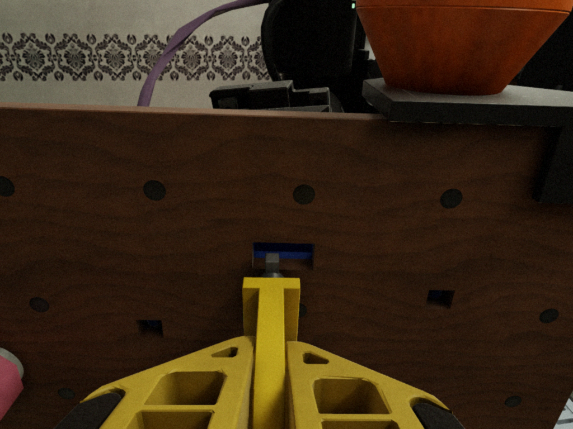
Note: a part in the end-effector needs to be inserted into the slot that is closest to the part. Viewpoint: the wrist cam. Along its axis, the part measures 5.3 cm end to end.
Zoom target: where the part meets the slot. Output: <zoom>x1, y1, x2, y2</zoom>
<zoom>100, 119, 410, 429</zoom>
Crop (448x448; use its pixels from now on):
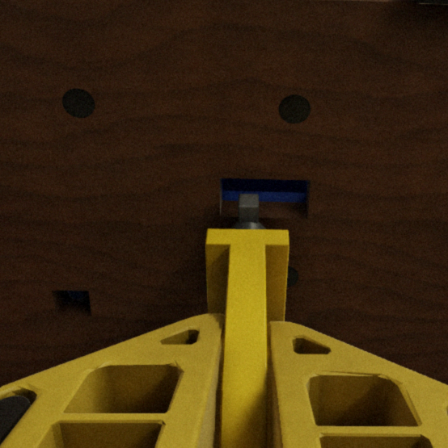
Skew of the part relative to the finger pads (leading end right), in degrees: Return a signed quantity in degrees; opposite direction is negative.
-1
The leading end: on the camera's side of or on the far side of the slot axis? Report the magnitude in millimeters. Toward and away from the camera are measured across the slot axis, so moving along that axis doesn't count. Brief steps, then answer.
Leading end at (248, 224), slot at (264, 198)
Gap along the axis ≈ 1.5 mm
Pushed straight in, it lands at (248, 219)
Its miss has a component of 21.5 px away from the camera
Scale that way ≈ 4.09 px/mm
Offset = 21.5 / 4.09 = 5.3 mm
Final answer: Far side, 5.3 mm
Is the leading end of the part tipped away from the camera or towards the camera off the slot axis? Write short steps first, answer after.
If it were straight, the part would be seen about 36° from end-on
It's seen about 41° from end-on
Its rear end leans 41 - 36 = 5° away from the camera, so its leading end points towards the camera
Final answer: Towards
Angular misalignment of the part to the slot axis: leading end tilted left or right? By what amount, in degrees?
Left, 1 deg
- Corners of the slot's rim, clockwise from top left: (220, 178), (310, 180), (307, 217), (220, 215)
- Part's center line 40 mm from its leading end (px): (244, 404)
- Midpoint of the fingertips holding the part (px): (245, 350)
